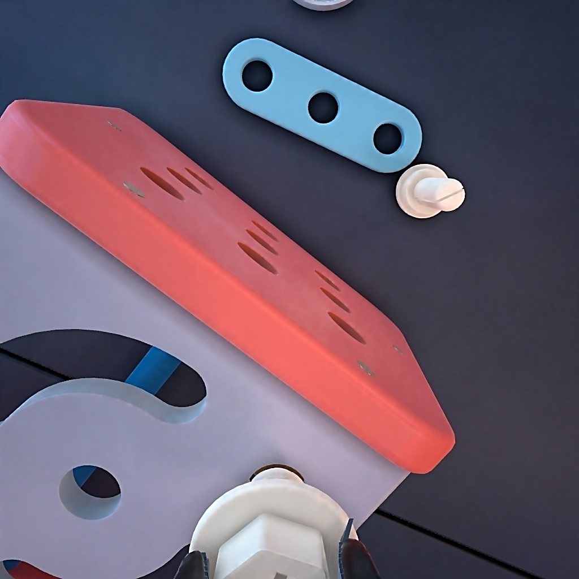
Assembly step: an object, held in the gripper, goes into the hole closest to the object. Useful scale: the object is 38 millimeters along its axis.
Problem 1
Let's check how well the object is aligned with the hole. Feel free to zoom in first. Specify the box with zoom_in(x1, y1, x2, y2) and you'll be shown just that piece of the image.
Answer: zoom_in(190, 379, 390, 579)
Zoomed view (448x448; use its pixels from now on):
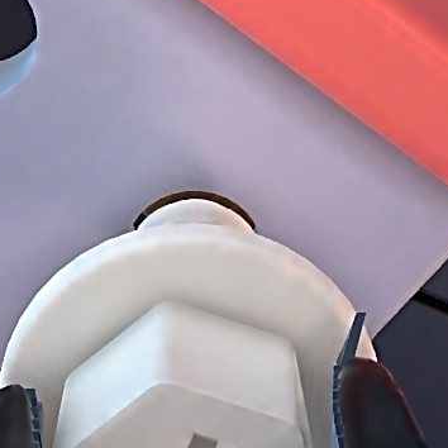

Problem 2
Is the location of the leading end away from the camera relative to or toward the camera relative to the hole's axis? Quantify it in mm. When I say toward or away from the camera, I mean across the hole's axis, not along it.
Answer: Toward, 4.0 mm

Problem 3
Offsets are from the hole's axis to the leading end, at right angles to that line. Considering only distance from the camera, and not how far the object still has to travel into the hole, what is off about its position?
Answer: It is too close to the camera

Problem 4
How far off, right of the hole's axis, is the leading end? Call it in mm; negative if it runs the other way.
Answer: -0.3

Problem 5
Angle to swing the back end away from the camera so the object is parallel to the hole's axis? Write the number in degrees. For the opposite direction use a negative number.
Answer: 4.1

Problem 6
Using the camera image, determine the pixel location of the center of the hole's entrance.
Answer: (193, 253)

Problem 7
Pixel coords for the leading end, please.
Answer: (191, 250)

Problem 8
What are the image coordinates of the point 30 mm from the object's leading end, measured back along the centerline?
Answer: (184, 441)

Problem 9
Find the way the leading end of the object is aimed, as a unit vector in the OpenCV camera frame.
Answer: [-0.01, -0.15, 0.99]

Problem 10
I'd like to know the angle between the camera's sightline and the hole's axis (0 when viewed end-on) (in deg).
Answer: 33.7°

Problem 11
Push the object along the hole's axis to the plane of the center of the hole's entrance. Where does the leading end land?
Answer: (192, 221)
